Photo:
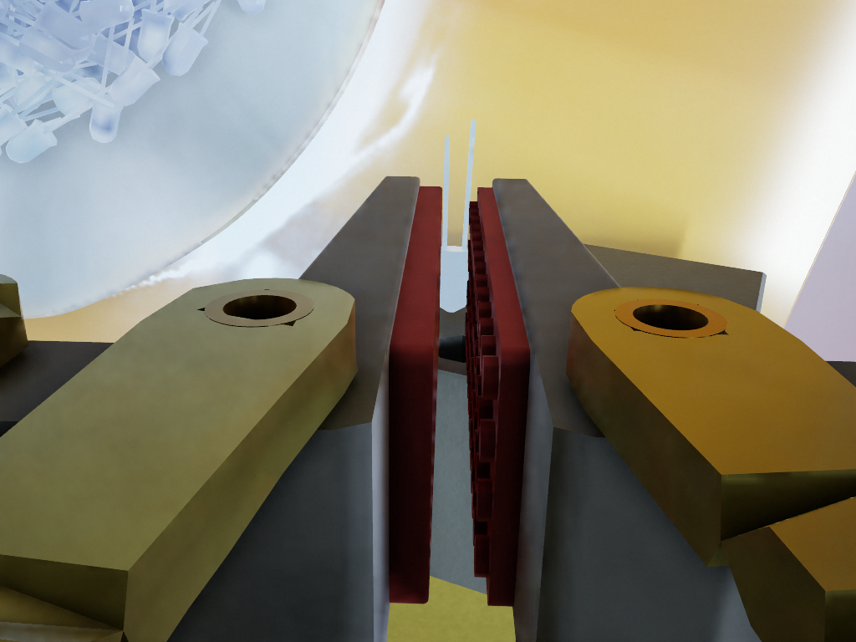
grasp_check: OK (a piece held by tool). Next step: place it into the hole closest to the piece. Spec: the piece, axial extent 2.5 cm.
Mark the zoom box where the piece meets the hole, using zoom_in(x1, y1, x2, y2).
zoom_in(180, 80, 650, 550)
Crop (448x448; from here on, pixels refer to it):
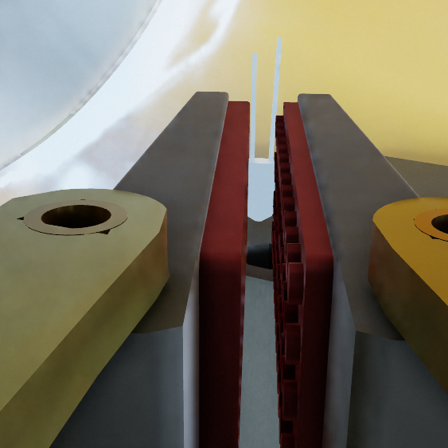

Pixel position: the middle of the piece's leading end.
(258,220)

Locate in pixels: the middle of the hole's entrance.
(269,255)

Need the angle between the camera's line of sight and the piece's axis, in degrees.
78 degrees

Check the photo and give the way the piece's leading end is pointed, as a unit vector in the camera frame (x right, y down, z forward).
[-0.05, 0.97, 0.22]

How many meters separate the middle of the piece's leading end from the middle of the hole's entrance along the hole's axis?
0.0084 m

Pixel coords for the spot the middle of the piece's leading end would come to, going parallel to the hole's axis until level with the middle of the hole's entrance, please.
(255,273)

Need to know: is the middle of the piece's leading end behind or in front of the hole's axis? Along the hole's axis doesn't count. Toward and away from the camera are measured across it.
In front

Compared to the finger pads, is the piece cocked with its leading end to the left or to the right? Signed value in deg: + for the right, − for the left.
-2

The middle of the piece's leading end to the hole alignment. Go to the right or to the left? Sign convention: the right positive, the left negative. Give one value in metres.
+0.0020

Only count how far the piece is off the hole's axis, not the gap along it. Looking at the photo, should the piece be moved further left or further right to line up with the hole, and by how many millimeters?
Further right, 2.0 mm

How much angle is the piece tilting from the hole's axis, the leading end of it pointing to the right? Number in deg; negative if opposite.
0

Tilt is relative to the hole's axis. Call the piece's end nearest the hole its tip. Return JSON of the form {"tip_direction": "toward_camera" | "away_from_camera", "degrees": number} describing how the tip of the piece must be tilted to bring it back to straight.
{"tip_direction": "away_from_camera", "degrees": 11}

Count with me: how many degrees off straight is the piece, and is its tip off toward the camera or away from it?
11 degrees, toward the camera.
